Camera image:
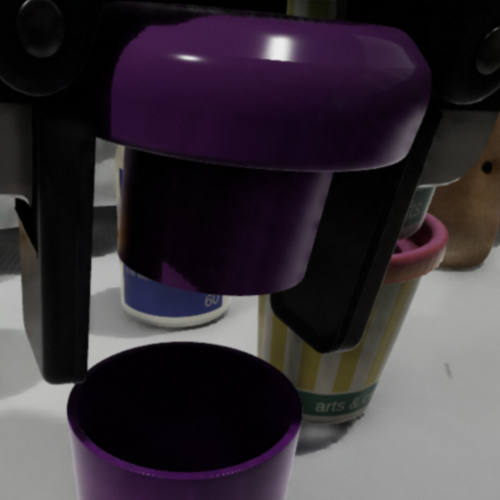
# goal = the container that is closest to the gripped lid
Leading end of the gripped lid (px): (210, 256)
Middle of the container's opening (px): (182, 399)
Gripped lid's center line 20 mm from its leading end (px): (236, 107)
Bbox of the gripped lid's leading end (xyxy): [117, 226, 304, 295]
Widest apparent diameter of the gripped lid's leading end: 188 px
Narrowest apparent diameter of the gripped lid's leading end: 66 px
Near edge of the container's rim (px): (177, 472)
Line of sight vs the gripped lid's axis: 71°
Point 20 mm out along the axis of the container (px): (185, 297)
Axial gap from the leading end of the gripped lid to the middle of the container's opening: 26.1 mm
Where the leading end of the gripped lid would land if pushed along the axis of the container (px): (202, 395)
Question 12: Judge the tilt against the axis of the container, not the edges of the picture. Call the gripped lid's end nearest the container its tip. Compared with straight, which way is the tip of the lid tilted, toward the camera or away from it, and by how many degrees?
Toward the camera, 3°
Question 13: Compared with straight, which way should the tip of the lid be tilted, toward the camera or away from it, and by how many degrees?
Away from the camera, 3°
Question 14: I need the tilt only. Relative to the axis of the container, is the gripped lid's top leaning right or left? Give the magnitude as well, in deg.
7° right
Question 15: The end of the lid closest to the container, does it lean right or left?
It leans left.
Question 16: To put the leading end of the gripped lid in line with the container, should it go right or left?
Left
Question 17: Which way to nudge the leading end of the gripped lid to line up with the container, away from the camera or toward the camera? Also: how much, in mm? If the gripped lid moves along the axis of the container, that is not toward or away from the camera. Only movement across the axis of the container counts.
1.4 mm toward
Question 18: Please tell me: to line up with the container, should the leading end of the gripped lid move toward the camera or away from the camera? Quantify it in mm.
1.4 mm toward
